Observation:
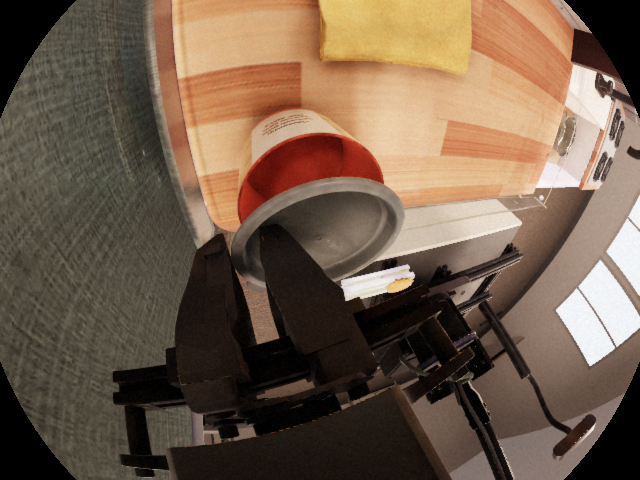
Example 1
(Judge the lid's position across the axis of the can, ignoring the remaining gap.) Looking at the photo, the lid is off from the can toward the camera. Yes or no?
No
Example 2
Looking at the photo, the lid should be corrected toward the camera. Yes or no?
Yes
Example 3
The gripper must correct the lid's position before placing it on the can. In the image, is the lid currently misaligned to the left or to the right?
To the left
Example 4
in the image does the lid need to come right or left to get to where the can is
right
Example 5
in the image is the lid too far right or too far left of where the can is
too far left
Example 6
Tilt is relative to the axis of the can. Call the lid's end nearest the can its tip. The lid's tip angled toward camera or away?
toward
